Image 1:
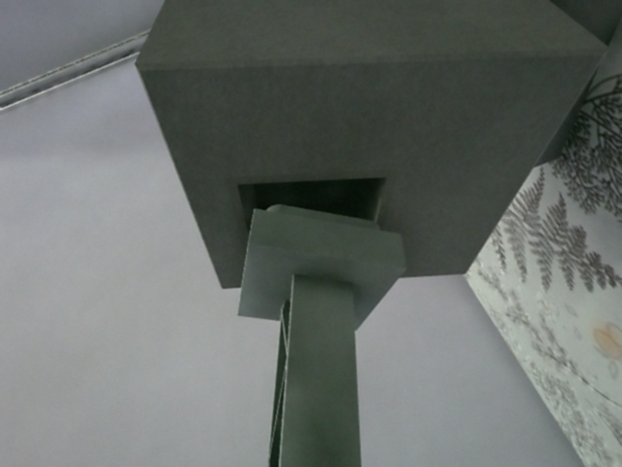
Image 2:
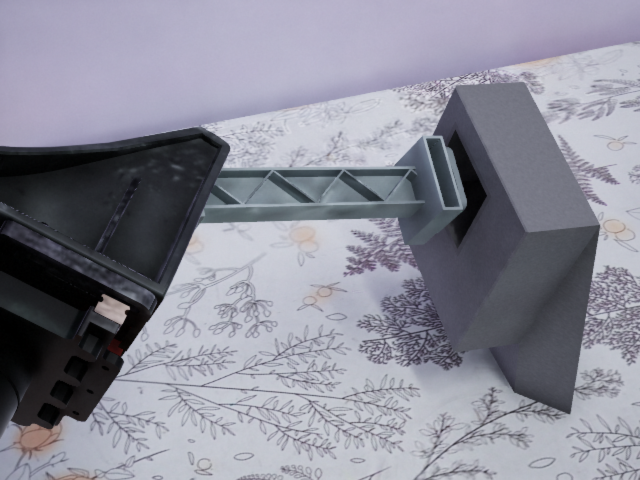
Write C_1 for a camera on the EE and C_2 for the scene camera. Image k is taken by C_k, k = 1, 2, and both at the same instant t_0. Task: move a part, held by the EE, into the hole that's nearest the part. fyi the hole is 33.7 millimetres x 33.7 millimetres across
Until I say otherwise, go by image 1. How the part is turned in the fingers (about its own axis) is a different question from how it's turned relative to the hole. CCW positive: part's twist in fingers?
-2°
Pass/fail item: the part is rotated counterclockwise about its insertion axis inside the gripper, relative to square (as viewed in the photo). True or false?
False
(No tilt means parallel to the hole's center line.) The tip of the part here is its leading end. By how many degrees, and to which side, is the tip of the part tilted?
6° to the right
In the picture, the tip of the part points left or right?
right
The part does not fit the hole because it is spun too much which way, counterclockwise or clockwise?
clockwise
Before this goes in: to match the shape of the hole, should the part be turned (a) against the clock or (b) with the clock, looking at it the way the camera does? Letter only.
a
